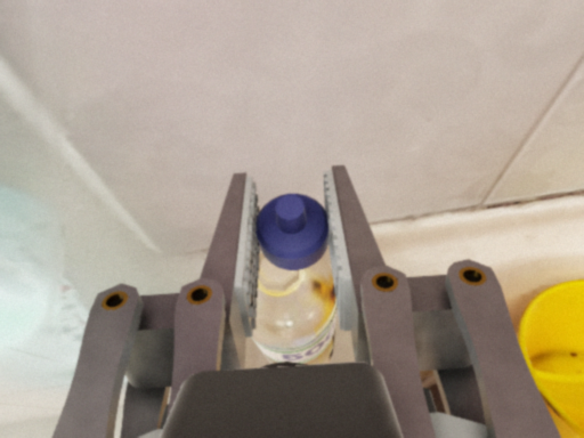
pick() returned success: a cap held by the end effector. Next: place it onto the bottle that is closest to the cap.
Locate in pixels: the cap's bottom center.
[293, 237]
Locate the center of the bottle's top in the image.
[276, 263]
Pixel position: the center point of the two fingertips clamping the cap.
[291, 201]
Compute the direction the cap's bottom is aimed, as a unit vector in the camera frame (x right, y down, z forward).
[0.06, 0.47, 0.88]
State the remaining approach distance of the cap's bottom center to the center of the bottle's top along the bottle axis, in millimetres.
29 mm
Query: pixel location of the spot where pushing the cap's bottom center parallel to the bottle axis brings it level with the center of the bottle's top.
[298, 265]
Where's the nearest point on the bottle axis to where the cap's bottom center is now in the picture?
[268, 235]
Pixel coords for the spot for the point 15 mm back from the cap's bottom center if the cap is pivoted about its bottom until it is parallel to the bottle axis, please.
[290, 218]
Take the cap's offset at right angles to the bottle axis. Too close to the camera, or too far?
Too close.
